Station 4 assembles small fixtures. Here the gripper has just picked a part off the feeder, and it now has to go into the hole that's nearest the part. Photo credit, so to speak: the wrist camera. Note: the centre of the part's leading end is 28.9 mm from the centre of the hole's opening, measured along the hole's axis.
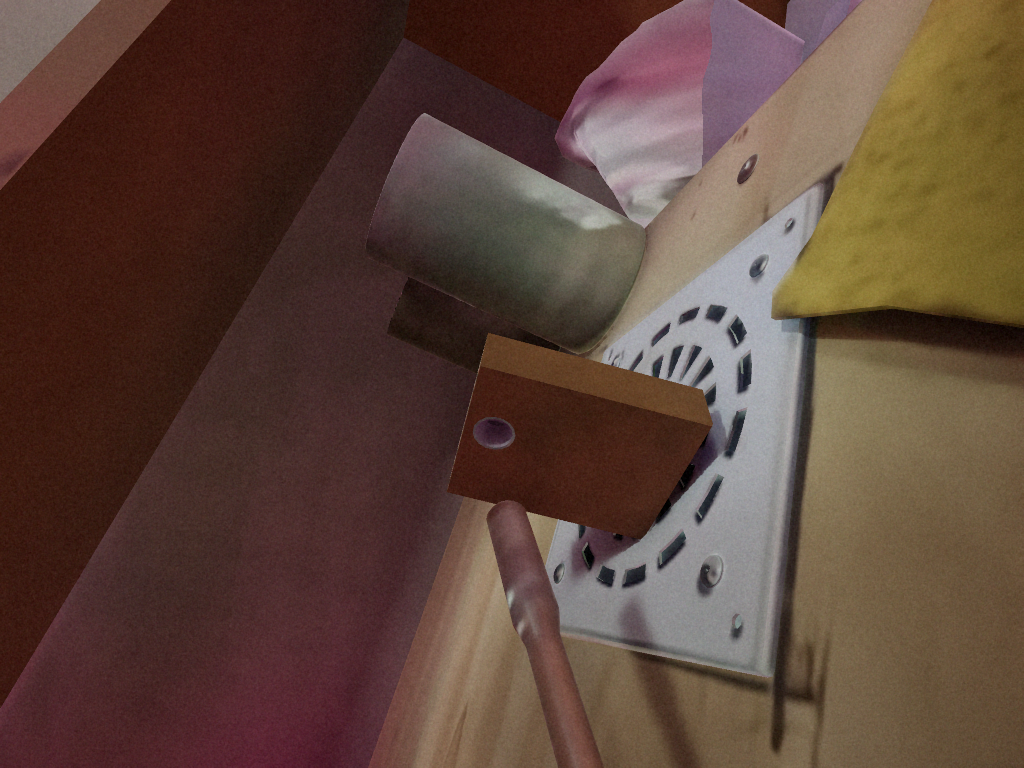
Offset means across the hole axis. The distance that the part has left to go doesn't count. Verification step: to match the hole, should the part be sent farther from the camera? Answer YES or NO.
NO
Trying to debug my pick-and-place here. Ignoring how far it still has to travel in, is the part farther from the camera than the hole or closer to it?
Farther
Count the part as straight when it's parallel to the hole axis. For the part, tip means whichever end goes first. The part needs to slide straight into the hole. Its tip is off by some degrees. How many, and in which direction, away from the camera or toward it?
7 degrees, away from the camera.
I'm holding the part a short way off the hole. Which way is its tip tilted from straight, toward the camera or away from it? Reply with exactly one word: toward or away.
away
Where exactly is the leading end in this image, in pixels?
(505, 513)
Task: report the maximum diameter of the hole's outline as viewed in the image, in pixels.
38
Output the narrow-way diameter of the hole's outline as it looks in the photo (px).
28
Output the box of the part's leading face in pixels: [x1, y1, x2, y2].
[485, 498, 524, 528]
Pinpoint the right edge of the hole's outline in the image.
(512, 436)
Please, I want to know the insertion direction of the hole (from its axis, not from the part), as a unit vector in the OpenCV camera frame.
[0.09, -0.58, 0.81]
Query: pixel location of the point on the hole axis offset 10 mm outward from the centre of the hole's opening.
(490, 455)
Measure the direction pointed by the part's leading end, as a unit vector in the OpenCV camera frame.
[-0.21, -0.50, 0.84]
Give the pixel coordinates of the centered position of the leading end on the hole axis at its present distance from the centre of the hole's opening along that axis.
(481, 502)
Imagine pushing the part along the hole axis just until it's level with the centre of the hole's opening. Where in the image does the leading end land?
(514, 443)
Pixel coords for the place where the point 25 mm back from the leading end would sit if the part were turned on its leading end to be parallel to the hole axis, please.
(494, 593)
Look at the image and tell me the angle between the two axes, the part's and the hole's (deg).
18
